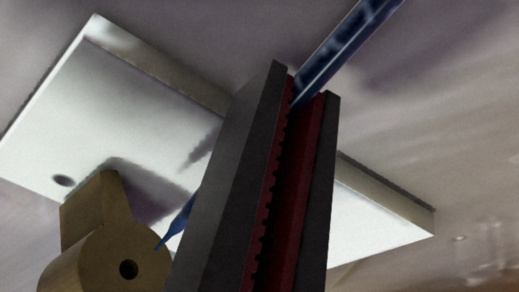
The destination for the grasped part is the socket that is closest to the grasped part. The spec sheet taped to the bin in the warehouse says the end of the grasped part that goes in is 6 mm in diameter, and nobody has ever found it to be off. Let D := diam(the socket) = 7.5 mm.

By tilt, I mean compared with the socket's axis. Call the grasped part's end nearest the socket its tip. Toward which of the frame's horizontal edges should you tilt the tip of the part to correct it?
Toward the top edge

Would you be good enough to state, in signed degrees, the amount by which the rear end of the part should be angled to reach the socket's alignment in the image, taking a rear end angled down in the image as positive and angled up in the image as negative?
+12°

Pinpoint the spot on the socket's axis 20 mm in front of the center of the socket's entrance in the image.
(154, 255)

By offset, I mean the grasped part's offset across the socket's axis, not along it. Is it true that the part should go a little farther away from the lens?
No

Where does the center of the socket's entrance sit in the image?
(128, 269)

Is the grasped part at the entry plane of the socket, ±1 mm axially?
no

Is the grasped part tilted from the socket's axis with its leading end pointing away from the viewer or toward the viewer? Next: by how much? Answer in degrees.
5° toward

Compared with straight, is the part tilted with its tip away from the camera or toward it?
It's tilted with its tip toward the camera.

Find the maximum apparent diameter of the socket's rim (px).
21

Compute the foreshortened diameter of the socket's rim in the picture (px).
19

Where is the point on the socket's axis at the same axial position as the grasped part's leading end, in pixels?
(142, 262)

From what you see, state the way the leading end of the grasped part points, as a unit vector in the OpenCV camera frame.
[-0.54, 0.59, 0.60]

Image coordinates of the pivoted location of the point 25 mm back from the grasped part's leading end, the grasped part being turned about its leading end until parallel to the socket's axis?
(191, 230)

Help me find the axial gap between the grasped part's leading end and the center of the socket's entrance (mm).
11

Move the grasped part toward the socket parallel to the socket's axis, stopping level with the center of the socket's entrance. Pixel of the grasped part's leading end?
(141, 257)

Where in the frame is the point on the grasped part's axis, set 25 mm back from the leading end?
(187, 214)

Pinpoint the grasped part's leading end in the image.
(155, 250)
